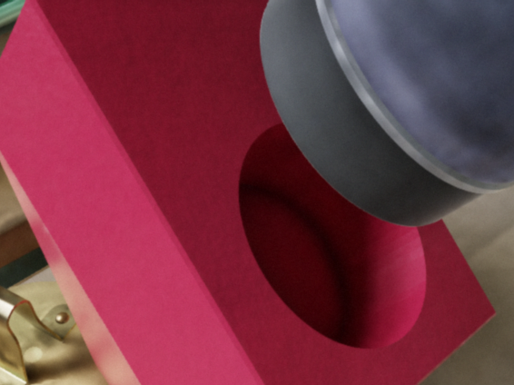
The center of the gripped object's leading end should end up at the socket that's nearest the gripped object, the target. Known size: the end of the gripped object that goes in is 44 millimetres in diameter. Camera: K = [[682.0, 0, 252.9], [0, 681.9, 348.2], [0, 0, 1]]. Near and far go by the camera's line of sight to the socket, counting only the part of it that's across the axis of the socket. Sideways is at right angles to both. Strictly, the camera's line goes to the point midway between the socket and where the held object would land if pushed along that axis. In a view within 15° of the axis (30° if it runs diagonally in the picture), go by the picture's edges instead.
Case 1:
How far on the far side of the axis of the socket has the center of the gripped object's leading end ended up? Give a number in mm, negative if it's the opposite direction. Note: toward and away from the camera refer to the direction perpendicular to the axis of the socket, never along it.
-8
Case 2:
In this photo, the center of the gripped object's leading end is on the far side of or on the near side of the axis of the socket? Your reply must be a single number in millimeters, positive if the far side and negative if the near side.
-8
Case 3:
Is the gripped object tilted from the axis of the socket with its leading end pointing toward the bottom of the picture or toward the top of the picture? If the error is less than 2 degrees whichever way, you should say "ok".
ok
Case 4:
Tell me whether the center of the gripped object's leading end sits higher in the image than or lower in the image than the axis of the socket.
Higher
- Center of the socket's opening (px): [341, 230]
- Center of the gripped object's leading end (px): [367, 103]
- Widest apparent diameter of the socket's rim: 247 px
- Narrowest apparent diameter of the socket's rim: 159 px
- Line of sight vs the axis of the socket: 51 degrees
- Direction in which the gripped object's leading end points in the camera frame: [-0.58, 0.30, 0.76]
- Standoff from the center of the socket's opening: 25 mm
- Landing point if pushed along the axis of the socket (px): [272, 182]
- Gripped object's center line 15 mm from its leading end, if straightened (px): [442, 40]
